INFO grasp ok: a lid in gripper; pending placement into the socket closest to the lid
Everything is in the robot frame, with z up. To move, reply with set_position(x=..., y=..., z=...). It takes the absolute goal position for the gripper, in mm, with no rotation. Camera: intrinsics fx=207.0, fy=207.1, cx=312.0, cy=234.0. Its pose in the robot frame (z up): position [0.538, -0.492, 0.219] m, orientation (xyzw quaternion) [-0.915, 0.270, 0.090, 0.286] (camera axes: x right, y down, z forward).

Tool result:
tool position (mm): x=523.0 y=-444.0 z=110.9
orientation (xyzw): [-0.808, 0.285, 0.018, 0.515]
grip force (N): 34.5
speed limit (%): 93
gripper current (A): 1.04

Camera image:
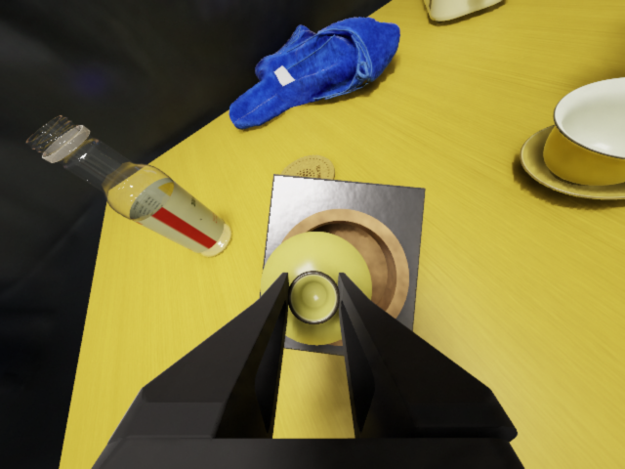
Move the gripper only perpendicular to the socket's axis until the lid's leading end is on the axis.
set_position(x=541.0, y=-446.9, z=109.1)

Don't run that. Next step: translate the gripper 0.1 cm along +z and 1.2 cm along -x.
set_position(x=511.0, y=-444.0, z=111.9)
